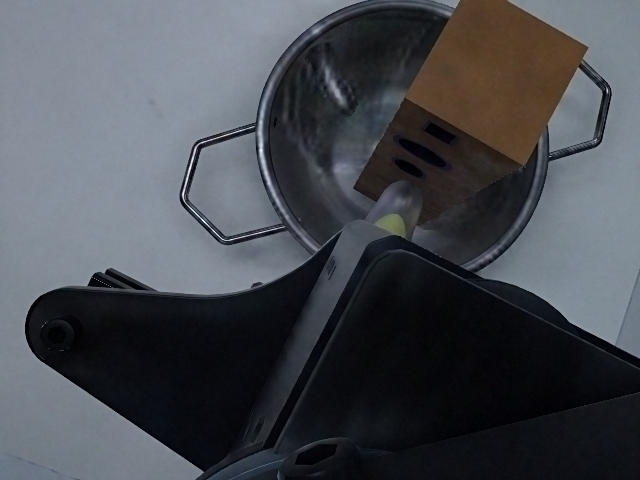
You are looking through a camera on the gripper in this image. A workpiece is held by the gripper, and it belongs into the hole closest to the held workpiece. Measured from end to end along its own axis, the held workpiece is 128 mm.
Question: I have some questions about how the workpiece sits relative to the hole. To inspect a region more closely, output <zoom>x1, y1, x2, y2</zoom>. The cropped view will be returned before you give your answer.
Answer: <zoom>360, 120, 500, 260</zoom>
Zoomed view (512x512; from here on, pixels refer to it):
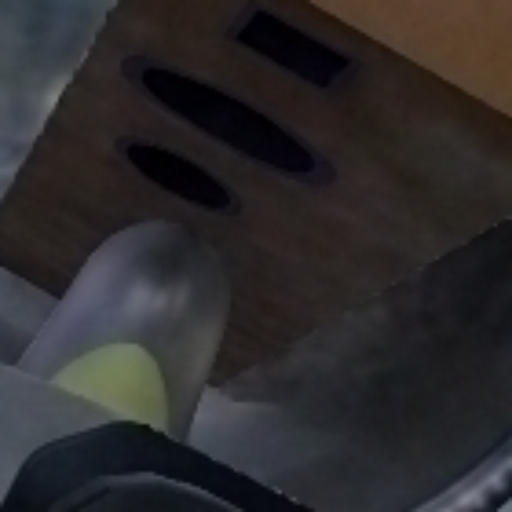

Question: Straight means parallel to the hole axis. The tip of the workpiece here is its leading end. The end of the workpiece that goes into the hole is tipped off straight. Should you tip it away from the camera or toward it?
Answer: away

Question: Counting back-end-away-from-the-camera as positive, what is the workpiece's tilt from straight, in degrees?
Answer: 6.4 degrees
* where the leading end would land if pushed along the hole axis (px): (234, 149)

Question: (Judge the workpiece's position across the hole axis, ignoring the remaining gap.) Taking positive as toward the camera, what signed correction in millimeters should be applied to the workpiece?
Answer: +5 mm

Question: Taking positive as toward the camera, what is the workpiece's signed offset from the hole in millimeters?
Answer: -5 mm
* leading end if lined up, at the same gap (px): (183, 200)
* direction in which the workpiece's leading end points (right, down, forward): [0.47, -0.88, 0.01]
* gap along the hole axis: 6 mm
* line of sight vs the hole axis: 71.4°
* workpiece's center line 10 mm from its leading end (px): (124, 352)
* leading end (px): (190, 227)
